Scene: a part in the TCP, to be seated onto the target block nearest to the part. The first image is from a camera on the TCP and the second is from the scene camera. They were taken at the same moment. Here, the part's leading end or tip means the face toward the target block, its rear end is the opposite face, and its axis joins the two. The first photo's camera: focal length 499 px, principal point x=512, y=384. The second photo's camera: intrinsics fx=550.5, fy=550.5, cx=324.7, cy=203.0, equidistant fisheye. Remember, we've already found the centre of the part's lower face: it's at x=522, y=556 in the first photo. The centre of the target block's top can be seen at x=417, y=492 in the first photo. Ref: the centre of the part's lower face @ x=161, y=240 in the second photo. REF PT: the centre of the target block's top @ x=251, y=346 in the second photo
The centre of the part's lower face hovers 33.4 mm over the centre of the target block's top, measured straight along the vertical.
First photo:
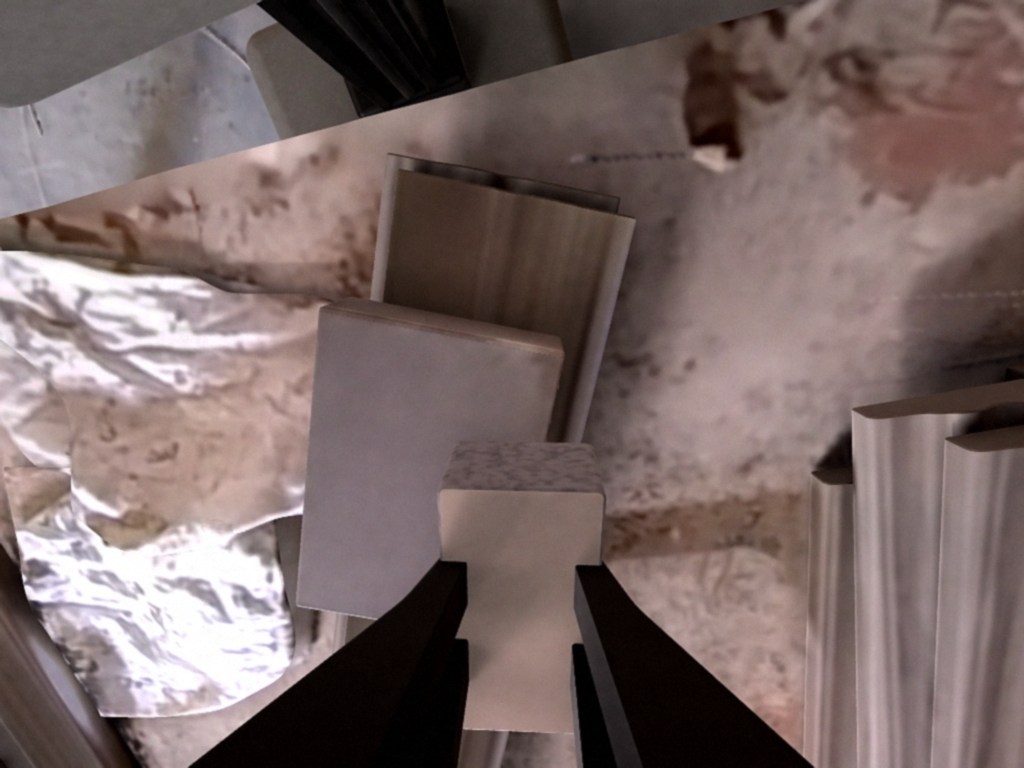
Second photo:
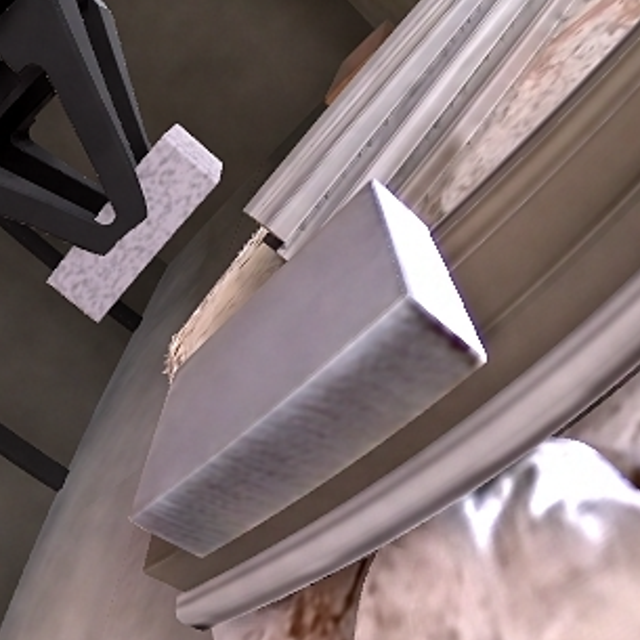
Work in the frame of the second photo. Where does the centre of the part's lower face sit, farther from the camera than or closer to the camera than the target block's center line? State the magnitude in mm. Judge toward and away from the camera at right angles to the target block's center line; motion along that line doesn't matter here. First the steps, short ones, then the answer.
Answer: The second photo: leading end at x=161, y=240, target block at x=251, y=346
The first photo: leading end at x=522, y=556, target block at x=417, y=492
Let g be the gap along the axis, d the offset away from the second photo's camera, and s the offset downward in the second photo
s ≈ -8.4 mm
In the second photo it looks 41.4 mm out along the axis: 0.95 g + 0.32 d + 0.01 s = 41.4
In the first photo it looks 4.2 mm out along the axis: 0.52 g - 0.59 d - 0.61 s = 4.2
Solving: g = 33.3 mm, d = 30.9 mm
=> farther, 30.9 mm

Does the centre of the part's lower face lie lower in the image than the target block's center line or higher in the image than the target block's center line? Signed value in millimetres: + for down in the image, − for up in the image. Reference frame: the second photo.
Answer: -8.4

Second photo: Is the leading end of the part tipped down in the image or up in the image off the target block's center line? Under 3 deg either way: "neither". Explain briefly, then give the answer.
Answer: Leading end at x=161, y=240
10 mm back along its center line: x=136, y=220
If it were straight, that would be at x=136, y=220
The difference has a component of 0.6 px up in the image
At about 3.23 px/mm, that's 0.6 / 3.23 = 0.2 mm
Its rear end leans asin(0.2 / 10) = 1° that way, so its leading end points down in the image
=> neither

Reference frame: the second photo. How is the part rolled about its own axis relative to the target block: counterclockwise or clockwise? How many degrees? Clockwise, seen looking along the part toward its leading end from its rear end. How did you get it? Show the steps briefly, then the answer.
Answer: Across its leading end, its midline runs from x=107, y=304 to x=221, y=171
Matched to the target block, that would run from x=111, y=297 to x=220, y=176
So it's rolled about 11° counterclockwise
=> counterclockwise, 11 deg
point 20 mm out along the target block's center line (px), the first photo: x=400, y=530
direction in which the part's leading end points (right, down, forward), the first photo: [0.04, -0.30, 0.95]
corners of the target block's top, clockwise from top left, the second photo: x=173, y=369, x=372, y=172, x=410, y=293, x=125, y=522
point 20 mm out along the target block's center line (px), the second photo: x=191, y=302
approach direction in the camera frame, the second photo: [0.73, 0.63, 0.27]
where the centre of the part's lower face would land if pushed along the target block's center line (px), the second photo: x=243, y=305
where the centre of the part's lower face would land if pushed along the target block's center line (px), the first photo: x=524, y=486

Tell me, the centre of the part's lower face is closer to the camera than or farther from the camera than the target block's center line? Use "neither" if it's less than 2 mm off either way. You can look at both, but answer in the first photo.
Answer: closer
